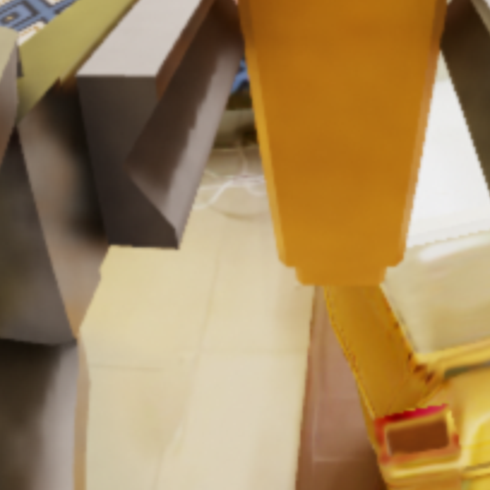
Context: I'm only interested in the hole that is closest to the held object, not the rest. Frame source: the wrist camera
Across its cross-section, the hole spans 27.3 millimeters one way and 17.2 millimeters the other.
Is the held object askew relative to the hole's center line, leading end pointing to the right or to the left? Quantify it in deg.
left, 7°

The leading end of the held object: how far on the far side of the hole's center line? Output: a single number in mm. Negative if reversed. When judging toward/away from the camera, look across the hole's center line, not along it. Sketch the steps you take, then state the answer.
Leading end at (340, 261), hole at (416, 435)
Gap along the axis ≈ 124.2 mm
Pushed straight in, it lands at (385, 427)
Its miss has a component of 14.3 px further from the camera
Scale that way ≈ 1.99 px/mm
Offset = 14.3 / 1.99 = 7.2 mm
Final answer: 7.2

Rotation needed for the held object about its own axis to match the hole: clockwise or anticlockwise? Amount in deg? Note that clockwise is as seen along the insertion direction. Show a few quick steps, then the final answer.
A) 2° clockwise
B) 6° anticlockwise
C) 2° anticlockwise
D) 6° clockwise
Across its leading end, its midline runs from (297, 261) to (383, 260)
Matched to the hole, that would run from (297, 264) to (383, 257)
So it's rolled about 6° clockwise
Final answer: B

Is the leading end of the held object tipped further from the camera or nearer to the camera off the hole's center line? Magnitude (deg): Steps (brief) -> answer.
Leading end at (340, 261)
50 mm back along its center line: (341, 174)
If it were straight, that would be at (309, 139)
The difference has a component of 34.5 px nearer to the camera
At about 2.71 px/mm, that's 34.5 / 2.71 = 12.7 mm
Its back end leans asin(12.7 / 50) = 15° that way, so its leading end points further from the camera
Final answer: further, 15°

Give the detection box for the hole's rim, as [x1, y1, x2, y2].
[383, 412, 451, 457]
